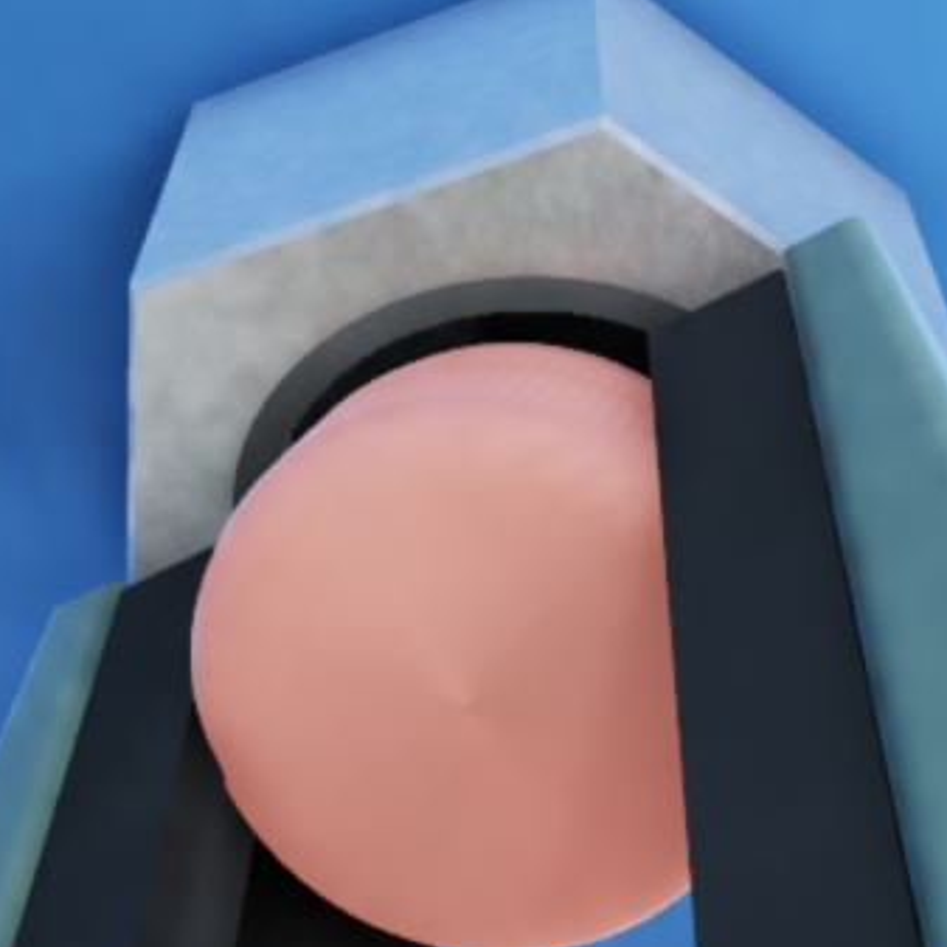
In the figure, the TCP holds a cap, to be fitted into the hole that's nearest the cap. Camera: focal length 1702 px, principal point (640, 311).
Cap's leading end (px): (531, 581)
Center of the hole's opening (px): (532, 523)
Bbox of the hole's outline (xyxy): [272, 312, 786, 702]
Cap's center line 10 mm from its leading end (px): (491, 662)
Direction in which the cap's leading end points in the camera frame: [0.13, -0.24, 0.96]
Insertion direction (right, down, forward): [-0.05, -0.56, 0.83]
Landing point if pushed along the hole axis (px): (531, 496)
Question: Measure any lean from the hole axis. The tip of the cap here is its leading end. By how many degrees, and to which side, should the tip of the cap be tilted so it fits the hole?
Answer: 11° to the left
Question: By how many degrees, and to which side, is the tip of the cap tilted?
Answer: 11° to the right
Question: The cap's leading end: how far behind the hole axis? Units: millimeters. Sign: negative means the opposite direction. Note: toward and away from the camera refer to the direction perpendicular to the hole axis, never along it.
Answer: -2
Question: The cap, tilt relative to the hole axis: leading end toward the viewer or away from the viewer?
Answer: Away
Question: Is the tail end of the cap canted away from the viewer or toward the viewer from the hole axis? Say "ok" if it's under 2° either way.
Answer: Toward
